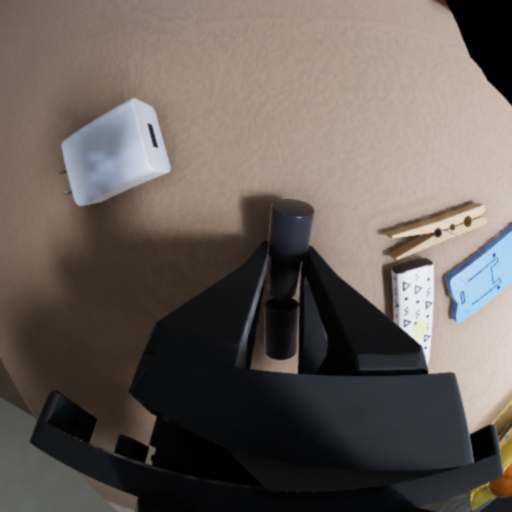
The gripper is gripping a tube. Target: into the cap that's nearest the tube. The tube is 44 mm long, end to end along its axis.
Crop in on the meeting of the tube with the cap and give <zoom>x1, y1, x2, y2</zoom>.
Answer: <zoom>200, 190, 350, 340</zoom>
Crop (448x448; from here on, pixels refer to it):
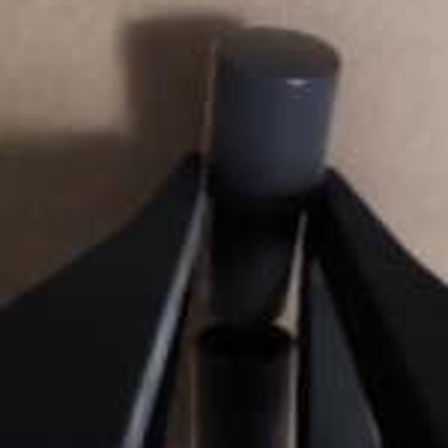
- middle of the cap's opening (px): (243, 339)
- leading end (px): (245, 299)
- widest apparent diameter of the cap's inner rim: 93 px
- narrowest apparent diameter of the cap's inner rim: 42 px
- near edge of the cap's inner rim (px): (243, 361)
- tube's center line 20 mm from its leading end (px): (259, 197)
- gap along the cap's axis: 7.3 mm
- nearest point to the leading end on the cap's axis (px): (243, 299)
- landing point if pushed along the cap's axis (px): (244, 339)
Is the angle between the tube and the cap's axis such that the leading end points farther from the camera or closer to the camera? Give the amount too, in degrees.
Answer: 17° farther
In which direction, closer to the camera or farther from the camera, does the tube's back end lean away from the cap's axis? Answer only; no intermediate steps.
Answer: closer
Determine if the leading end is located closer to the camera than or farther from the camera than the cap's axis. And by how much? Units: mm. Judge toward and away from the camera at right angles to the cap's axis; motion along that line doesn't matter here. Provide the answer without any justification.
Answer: 0.1 mm closer
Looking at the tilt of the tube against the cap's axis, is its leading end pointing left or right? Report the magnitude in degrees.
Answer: 6° left
